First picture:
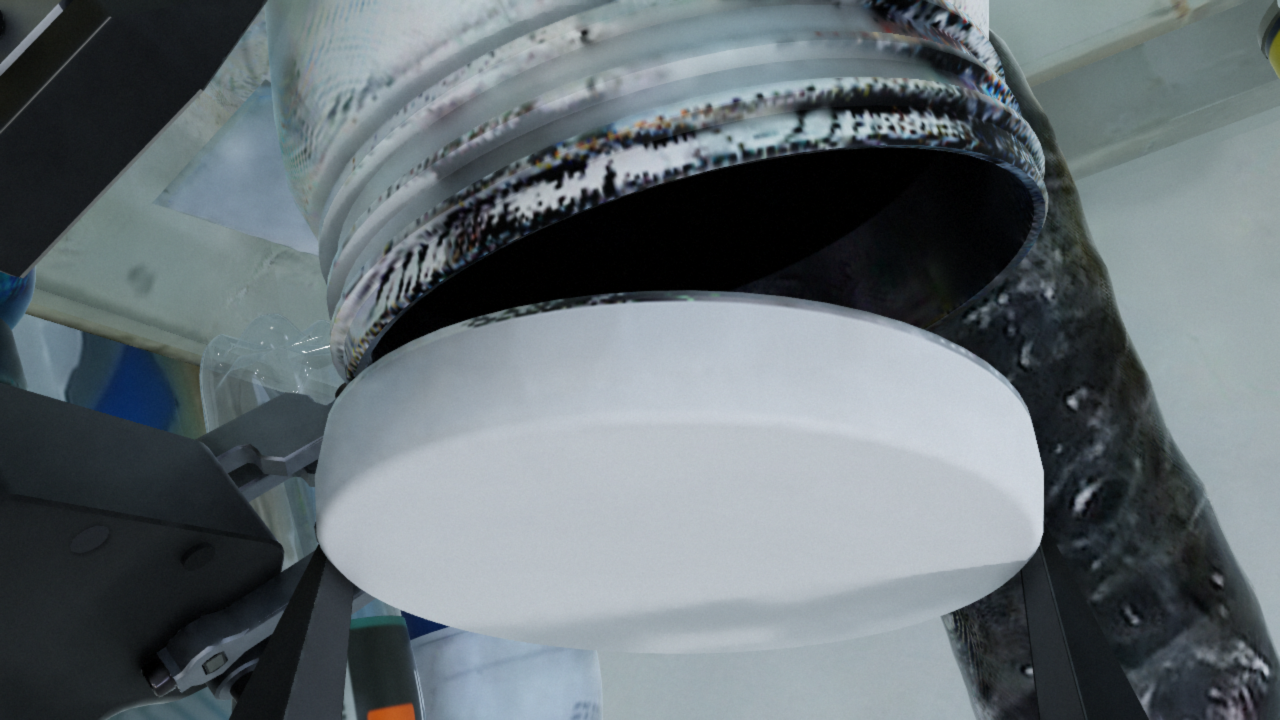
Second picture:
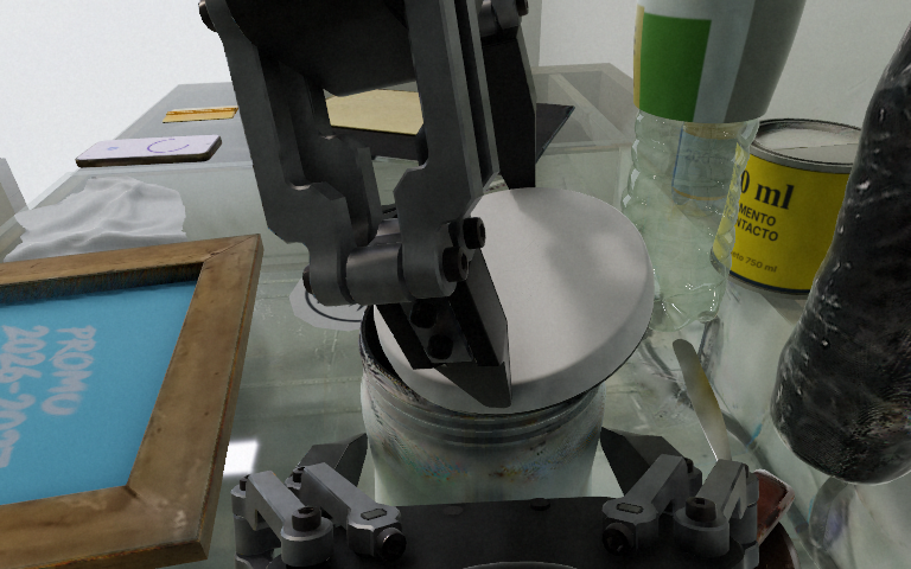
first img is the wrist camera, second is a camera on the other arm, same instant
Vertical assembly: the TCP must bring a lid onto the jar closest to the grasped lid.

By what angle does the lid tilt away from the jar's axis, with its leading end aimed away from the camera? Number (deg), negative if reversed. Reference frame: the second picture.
12
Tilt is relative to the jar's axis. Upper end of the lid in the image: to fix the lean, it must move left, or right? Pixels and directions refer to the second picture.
right
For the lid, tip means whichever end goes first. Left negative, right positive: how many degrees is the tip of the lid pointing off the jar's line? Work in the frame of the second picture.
13°
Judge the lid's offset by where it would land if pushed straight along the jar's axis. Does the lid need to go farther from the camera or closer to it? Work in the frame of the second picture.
Farther from the camera, by 8.7 mm.
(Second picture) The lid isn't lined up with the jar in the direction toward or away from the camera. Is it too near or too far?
Too near
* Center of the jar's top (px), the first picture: [701, 335]
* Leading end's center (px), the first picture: [675, 475]
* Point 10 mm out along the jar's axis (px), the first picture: [723, 411]
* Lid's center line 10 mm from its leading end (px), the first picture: [675, 550]
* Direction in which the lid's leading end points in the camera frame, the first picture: [0.01, -0.87, 0.49]
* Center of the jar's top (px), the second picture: [482, 316]
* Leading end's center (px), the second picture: [511, 298]
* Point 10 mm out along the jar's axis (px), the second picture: [482, 292]
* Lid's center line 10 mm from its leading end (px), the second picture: [505, 277]
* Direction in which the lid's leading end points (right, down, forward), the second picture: [0.26, 0.69, 0.67]
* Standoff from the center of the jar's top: 13.8 mm
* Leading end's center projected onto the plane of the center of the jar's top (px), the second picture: [510, 332]
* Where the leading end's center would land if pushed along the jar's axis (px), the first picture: [648, 376]
